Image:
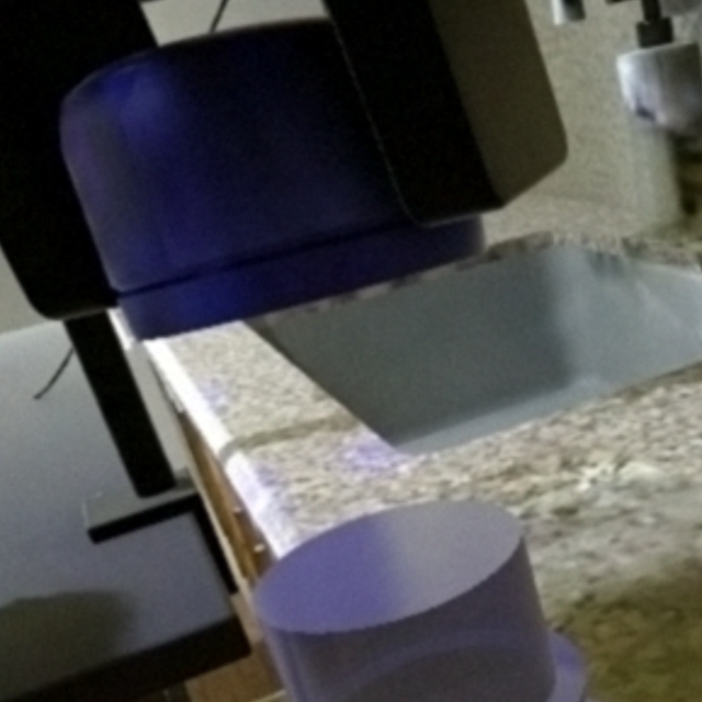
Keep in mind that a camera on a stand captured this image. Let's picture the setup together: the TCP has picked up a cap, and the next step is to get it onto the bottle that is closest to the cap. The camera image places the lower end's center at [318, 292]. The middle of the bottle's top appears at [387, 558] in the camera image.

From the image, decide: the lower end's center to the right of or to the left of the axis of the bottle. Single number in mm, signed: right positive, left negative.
1

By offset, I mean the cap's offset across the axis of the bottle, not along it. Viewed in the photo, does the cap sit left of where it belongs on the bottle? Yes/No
No

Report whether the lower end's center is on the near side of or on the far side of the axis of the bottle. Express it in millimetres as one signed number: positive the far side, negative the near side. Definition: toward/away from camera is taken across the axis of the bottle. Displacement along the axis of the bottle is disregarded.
2

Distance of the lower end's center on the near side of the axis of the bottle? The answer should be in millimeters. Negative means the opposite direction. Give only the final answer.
-2

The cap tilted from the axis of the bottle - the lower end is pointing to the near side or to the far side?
Near side

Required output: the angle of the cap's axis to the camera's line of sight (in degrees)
88

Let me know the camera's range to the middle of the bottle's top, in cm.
10.3 cm

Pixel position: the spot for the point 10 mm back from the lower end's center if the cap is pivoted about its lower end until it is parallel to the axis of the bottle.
[280, 174]

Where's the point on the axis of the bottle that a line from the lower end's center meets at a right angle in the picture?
[304, 300]

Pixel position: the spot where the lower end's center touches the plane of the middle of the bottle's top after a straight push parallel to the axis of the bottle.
[398, 546]
